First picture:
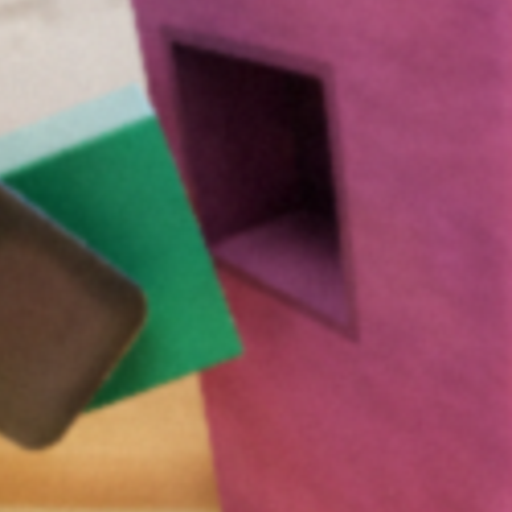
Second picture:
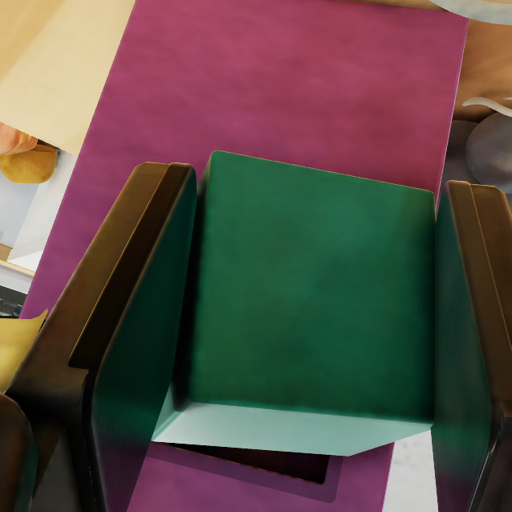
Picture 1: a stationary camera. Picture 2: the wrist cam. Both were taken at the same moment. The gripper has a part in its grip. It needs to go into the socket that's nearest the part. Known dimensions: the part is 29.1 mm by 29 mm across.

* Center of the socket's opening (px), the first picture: (256, 176)
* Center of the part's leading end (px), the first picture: (188, 206)
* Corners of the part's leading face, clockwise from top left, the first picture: (137, 80), (155, 113), (246, 356), (212, 277)
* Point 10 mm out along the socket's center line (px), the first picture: (189, 203)
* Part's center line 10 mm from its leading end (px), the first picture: (111, 236)
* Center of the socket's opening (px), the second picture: (251, 362)
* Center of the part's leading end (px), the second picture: (258, 346)
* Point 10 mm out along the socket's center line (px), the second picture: (238, 351)
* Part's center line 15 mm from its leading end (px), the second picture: (289, 317)
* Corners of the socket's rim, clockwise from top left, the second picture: (188, 255), (363, 289), (323, 486), (134, 438)
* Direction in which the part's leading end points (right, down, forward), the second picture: [-0.32, 0.42, 0.85]
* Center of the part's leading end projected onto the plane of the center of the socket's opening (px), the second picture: (268, 356)
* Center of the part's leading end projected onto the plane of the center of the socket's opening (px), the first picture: (246, 182)

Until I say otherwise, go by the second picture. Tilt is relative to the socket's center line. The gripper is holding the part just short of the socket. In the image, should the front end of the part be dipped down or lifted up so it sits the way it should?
up

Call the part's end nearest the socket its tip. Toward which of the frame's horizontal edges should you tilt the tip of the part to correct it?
Toward the top edge

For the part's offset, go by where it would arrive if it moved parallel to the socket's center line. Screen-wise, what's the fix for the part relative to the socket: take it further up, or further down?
Take it further down on the screen.

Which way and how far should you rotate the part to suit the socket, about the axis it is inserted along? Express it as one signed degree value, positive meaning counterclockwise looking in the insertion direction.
-11°

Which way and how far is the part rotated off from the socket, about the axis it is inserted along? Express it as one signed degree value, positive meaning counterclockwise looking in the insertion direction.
+11°

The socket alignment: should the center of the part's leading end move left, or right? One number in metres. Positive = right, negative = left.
-0.003

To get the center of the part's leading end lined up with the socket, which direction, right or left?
Left

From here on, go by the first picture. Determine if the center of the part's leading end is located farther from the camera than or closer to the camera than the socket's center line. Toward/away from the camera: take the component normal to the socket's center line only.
Farther
